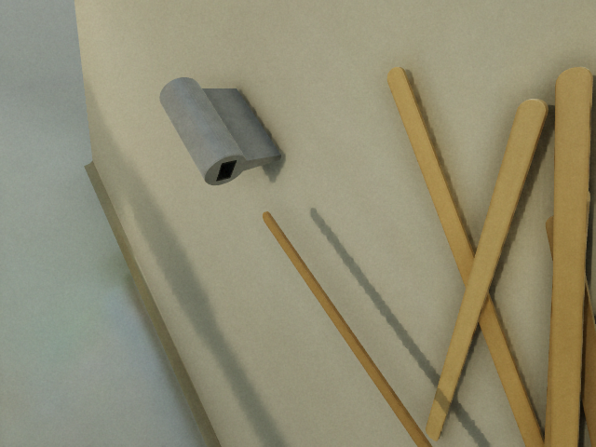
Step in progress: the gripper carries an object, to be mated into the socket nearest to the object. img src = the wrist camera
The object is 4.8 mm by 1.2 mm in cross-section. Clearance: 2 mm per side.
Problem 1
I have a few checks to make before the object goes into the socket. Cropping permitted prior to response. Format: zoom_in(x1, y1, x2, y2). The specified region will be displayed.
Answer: zoom_in(160, 90, 380, 310)
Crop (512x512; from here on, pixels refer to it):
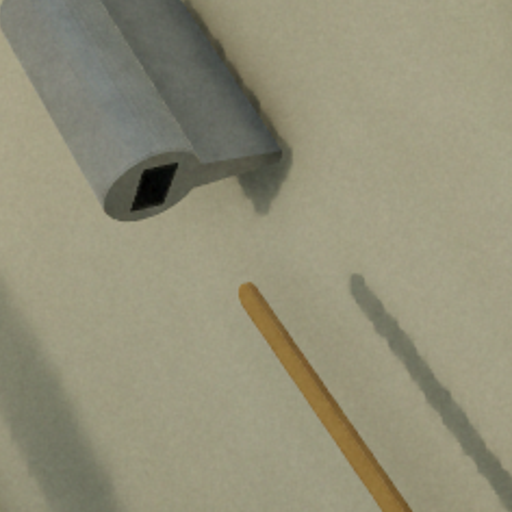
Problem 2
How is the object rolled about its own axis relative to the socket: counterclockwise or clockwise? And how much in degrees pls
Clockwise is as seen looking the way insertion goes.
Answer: Unclear from this view: somewhere between 3° clockwise and 29° counterclockwise. I'd look again from closer, or from another side.
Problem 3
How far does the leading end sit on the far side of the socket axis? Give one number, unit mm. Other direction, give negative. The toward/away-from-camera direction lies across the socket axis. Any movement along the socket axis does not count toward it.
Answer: -1
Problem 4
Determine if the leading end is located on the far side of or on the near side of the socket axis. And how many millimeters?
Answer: 1 mm to the near side
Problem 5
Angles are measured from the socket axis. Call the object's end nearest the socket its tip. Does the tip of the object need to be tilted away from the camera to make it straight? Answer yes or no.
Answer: no
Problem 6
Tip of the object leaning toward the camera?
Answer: No
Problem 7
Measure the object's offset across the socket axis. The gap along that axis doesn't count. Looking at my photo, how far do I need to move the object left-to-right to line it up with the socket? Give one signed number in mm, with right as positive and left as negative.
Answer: -4 mm
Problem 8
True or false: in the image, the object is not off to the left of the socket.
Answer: True
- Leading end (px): [242, 286]
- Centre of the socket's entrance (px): [153, 187]
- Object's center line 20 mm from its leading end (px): [316, 393]
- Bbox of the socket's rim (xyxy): [133, 166, 174, 208]
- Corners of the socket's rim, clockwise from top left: [145, 172], [174, 166], [161, 201], [133, 208]
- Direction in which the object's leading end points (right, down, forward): [-0.55, -0.77, 0.32]
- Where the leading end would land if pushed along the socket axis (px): [173, 173]
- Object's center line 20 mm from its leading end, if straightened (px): [311, 398]
